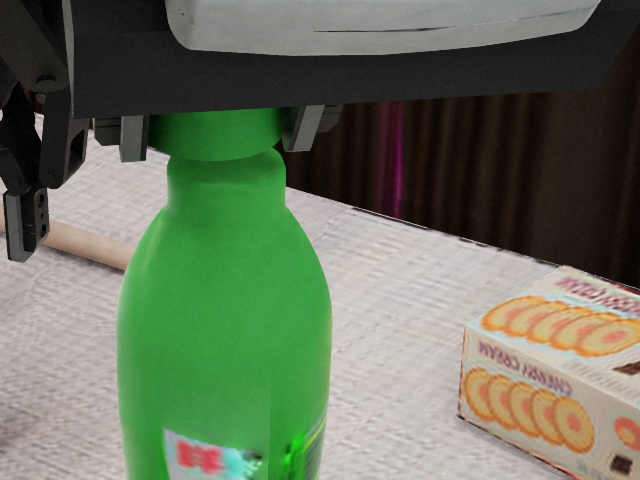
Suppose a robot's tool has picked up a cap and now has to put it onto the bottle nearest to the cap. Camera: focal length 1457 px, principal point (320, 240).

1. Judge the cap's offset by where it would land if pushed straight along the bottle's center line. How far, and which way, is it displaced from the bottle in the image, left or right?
4.3 mm left
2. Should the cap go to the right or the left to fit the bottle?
It should go to the right.
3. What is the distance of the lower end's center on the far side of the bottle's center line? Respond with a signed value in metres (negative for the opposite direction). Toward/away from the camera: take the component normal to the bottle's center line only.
-0.0023
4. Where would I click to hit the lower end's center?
(211, 128)
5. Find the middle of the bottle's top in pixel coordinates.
(226, 161)
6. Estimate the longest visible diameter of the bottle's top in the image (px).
117 px
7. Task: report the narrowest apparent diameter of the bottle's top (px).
51 px
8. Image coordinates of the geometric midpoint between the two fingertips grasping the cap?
(212, 117)
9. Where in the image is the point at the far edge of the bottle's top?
(226, 135)
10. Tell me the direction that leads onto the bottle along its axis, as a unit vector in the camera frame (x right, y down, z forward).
[-0.04, 0.87, 0.49]
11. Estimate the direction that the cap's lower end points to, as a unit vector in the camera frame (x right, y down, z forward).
[-0.04, 0.86, 0.51]
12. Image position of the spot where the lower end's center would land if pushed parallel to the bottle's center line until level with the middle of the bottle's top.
(211, 164)
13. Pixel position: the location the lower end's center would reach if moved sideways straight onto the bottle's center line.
(227, 124)
